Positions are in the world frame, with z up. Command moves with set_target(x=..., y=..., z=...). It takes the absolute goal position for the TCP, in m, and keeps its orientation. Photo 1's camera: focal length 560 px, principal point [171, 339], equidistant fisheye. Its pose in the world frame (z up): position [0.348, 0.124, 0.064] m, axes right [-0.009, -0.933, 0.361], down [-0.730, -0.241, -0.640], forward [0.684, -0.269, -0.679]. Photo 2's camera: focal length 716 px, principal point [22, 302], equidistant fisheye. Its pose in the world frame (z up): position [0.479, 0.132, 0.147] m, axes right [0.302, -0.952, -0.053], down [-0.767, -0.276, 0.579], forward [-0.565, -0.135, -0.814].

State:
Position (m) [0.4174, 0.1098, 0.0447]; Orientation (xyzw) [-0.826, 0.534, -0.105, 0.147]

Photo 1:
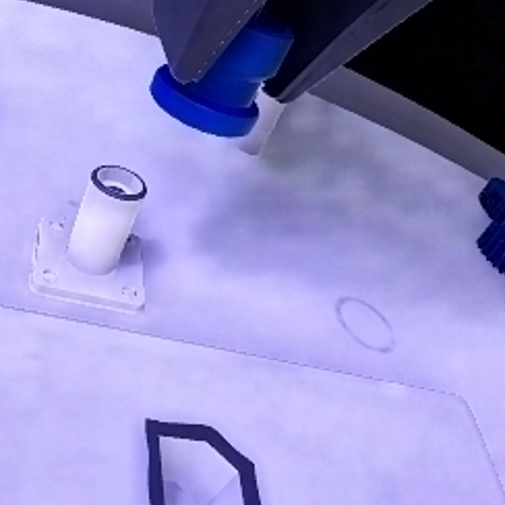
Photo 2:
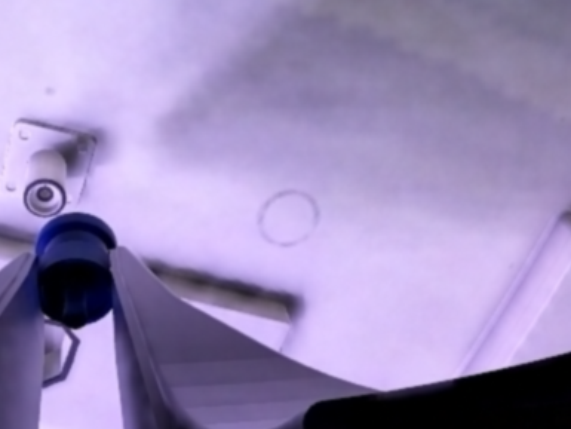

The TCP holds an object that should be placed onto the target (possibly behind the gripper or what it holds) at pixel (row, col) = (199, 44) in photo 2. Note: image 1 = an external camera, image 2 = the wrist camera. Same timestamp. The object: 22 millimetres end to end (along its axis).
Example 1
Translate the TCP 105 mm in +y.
set_target(x=0.4174, y=0.2148, z=0.0447)
